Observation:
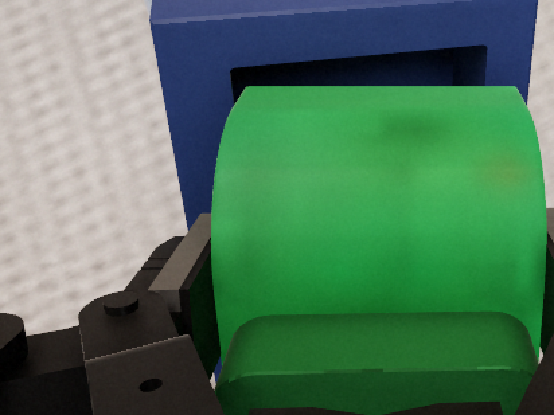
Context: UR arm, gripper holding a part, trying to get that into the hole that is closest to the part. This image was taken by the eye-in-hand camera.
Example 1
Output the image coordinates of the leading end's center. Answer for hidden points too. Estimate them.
(383, 208)

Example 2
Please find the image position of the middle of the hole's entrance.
(367, 166)

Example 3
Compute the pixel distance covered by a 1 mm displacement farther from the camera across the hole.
3.1

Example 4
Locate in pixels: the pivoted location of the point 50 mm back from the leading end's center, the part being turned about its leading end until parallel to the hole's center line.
(445, 364)

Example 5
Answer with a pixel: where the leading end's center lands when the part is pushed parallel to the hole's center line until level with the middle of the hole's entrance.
(366, 165)

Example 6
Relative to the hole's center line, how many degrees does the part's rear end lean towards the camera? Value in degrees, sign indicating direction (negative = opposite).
13

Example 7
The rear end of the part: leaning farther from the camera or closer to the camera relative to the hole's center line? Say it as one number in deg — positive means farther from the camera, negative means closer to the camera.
-13

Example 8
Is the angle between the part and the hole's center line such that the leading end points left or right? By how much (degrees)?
Right, 10°

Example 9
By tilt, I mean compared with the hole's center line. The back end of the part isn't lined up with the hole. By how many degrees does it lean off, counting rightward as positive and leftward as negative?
-10°
